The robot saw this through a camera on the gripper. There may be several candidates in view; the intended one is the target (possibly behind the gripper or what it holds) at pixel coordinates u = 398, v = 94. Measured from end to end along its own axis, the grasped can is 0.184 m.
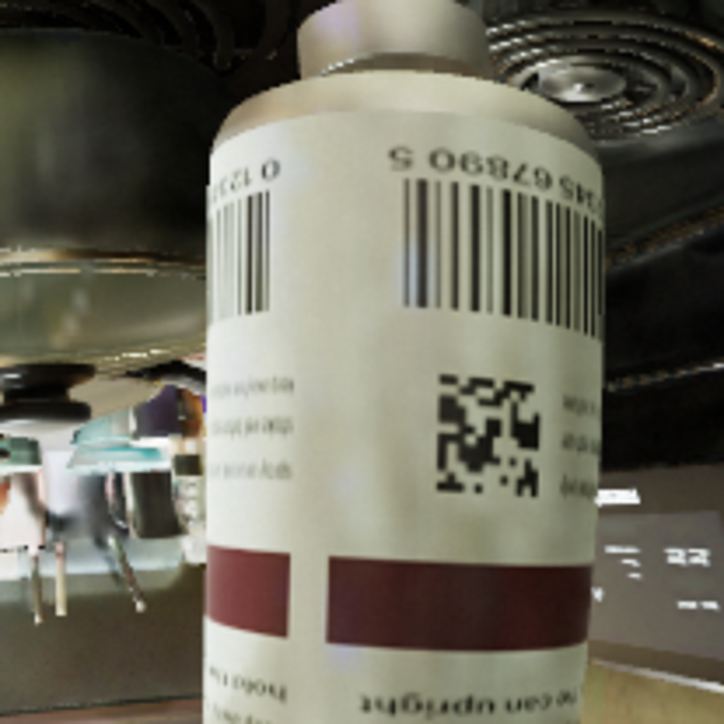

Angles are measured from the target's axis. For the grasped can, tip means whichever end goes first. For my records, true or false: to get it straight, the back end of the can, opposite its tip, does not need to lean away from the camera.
True
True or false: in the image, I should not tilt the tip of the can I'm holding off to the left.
False
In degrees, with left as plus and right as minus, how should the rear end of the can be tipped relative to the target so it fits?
-5°
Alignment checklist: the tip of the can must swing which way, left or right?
left
